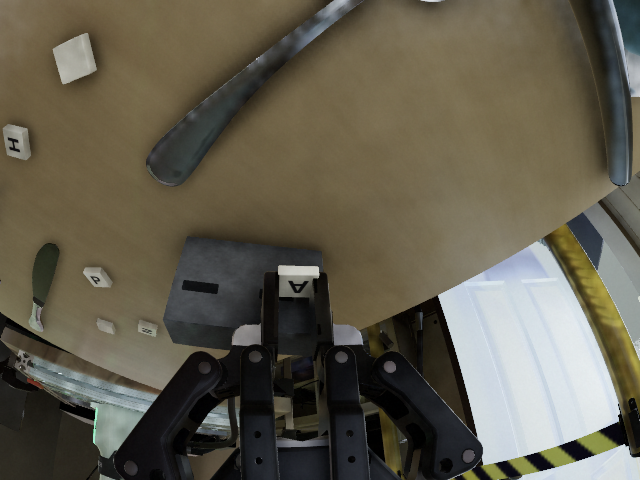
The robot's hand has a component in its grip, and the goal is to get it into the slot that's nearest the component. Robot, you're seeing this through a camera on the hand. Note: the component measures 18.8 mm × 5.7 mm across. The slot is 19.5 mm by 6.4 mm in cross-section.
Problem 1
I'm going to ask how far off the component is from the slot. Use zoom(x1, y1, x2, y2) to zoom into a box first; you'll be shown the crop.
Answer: zoom(230, 220, 370, 360)
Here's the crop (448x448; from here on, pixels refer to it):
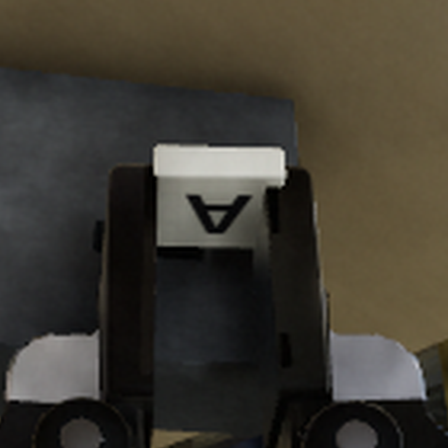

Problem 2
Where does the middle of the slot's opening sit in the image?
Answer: [152, 240]

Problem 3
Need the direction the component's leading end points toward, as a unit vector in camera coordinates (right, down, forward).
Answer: [-0.11, 0.70, 0.71]

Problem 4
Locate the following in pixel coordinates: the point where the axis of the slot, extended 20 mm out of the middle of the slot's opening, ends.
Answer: [168, 166]

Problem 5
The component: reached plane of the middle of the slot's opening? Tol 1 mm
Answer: no

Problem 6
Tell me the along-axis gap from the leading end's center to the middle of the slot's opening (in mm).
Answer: 7 mm

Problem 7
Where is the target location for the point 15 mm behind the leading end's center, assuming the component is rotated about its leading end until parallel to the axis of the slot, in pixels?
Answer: [230, 177]

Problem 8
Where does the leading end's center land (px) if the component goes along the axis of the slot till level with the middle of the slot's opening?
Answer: [206, 257]

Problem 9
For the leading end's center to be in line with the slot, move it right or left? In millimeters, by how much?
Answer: left, 9 mm

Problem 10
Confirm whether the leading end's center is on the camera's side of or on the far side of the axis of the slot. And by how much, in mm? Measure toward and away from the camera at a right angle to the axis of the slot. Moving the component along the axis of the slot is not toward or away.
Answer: camera's side, 1 mm

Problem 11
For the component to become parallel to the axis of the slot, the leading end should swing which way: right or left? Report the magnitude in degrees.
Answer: left, 6°
